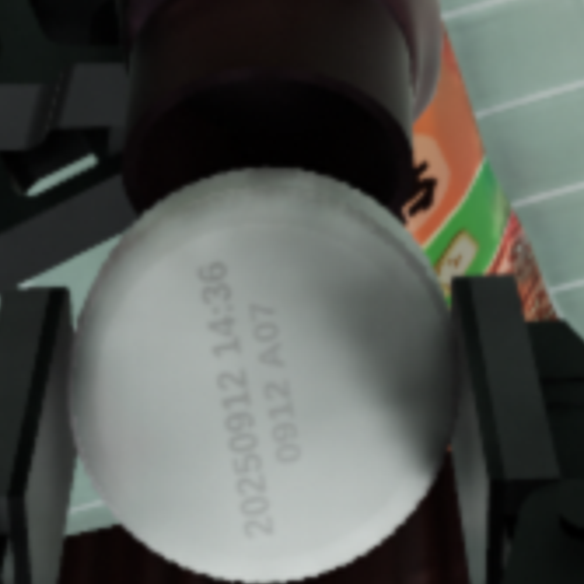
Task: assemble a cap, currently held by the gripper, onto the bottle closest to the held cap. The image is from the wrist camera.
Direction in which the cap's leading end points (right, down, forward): [-0.05, 0.02, 1.00]
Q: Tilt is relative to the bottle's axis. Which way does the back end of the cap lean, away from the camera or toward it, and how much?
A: Toward the camera, 39 degrees.
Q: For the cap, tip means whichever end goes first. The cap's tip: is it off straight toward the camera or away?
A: Away, by 39°.
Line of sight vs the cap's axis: 13°
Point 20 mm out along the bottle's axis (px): [265, 307]
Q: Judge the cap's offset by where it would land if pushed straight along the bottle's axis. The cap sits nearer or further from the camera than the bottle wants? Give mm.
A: Further, 5.2 mm.
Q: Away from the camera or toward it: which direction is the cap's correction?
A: Toward the camera.
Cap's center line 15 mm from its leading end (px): [264, 387]
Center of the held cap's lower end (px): [267, 354]
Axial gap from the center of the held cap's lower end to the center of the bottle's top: 22.3 mm
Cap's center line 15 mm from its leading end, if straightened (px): [264, 469]
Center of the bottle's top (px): [268, 173]
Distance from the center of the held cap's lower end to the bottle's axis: 5.2 mm
